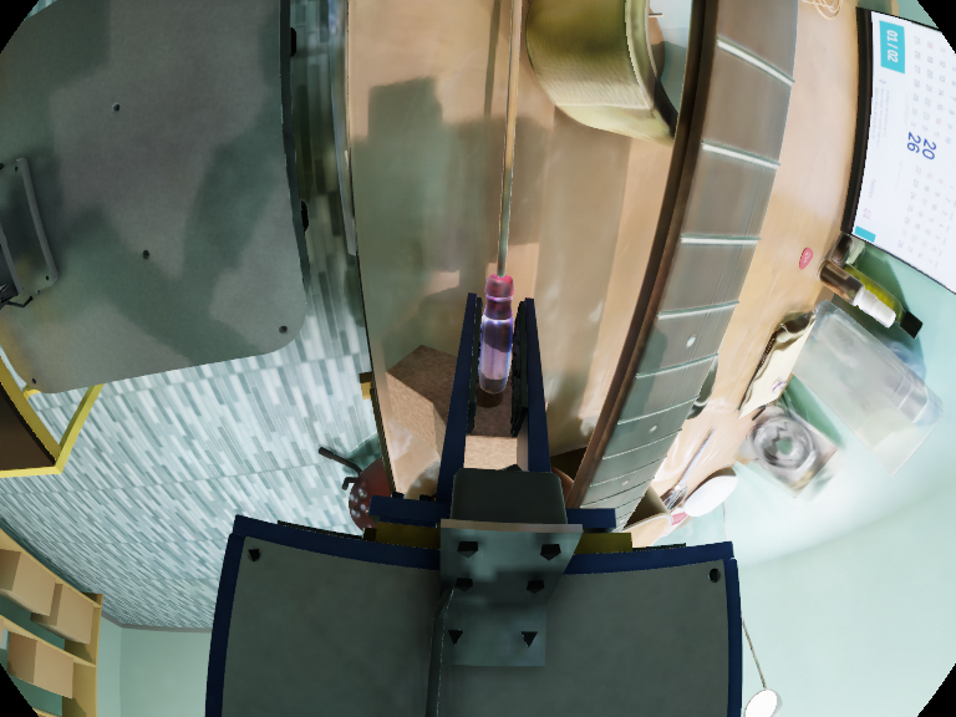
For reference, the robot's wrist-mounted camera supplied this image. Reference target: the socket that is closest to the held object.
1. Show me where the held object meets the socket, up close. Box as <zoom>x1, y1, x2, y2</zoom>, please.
<zoom>430, 270, 610, 450</zoom>
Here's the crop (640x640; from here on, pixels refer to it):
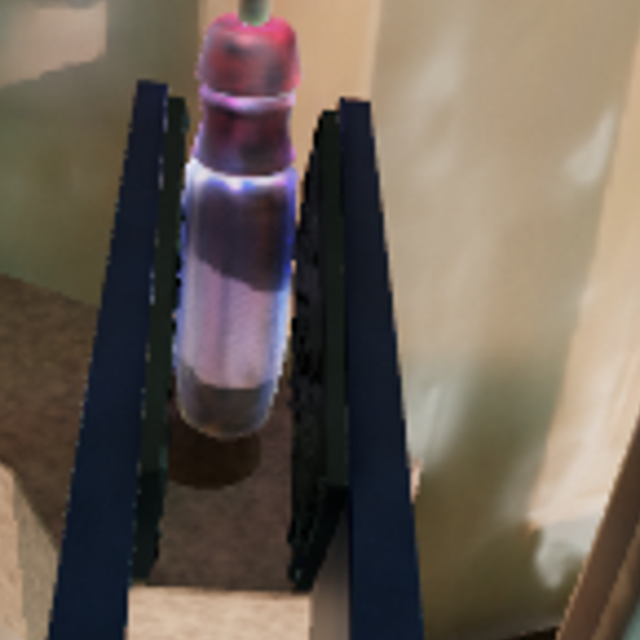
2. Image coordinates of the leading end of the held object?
(223, 417)
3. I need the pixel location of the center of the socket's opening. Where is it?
(205, 448)
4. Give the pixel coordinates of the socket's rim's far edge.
(208, 410)
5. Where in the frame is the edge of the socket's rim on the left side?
(148, 445)
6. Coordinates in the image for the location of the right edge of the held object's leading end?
(268, 420)
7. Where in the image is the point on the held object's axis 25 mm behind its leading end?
(236, 258)
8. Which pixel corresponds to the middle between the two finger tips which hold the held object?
(243, 169)
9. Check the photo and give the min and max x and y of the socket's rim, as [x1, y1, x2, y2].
[149, 410, 262, 489]
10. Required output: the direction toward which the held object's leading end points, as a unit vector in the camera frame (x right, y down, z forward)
[-0.04, 0.86, 0.51]
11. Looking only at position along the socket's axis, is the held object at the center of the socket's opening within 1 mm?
yes
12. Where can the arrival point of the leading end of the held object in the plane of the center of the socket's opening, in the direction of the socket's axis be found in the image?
(223, 421)
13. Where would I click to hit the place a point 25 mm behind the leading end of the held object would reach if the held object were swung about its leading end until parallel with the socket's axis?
(232, 272)
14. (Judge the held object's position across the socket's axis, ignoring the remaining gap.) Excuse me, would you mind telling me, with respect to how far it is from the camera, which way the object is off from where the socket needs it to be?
Too far from the camera
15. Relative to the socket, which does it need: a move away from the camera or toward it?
toward
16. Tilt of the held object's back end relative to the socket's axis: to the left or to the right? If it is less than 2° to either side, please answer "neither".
neither
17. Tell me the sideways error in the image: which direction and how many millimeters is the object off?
Right, 2 mm
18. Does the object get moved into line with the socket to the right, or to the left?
left
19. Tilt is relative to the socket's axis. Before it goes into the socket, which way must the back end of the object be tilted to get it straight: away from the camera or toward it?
The back end must be tilted 8° toward the camera.
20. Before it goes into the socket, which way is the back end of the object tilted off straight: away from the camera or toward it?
The back end is tilted 8° away from the camera.
